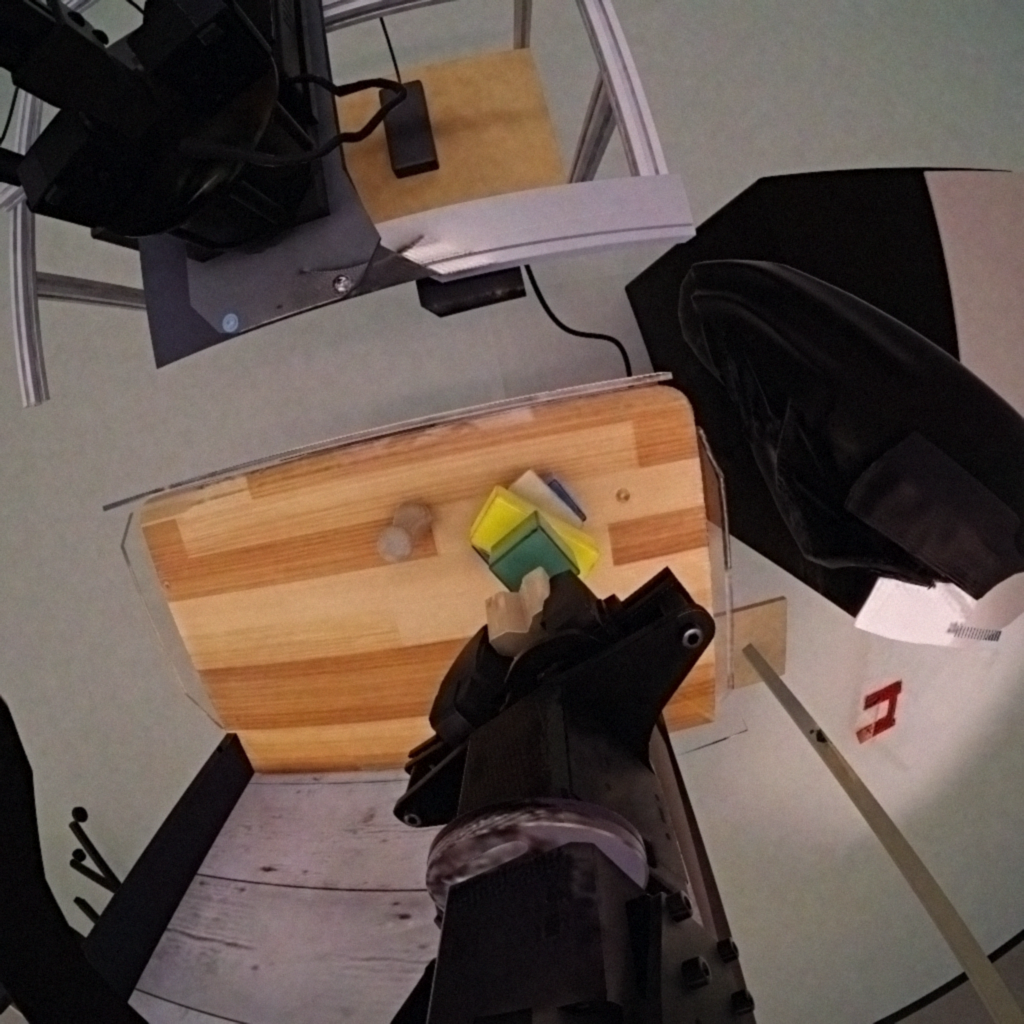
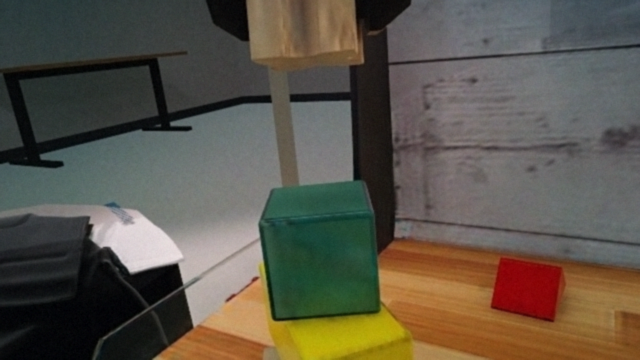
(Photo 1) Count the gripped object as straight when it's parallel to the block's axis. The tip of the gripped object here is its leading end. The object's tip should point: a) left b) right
b

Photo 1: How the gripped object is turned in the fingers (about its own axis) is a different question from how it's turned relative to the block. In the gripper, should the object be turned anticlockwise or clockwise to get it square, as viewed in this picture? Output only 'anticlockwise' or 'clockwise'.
anticlockwise

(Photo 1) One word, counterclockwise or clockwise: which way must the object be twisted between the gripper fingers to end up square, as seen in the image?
counterclockwise

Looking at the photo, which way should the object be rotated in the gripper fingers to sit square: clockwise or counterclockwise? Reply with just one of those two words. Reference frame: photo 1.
counterclockwise

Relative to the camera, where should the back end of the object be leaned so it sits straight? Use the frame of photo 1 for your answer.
Toward the camera

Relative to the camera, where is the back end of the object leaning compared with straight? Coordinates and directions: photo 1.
Away from the camera

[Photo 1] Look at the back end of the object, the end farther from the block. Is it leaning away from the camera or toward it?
Away

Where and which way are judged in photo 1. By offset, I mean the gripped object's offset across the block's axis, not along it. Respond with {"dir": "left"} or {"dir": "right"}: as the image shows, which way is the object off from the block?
{"dir": "left"}

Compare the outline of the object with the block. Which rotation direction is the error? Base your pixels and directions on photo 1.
Clockwise

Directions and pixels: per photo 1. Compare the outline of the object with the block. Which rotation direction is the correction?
Counterclockwise
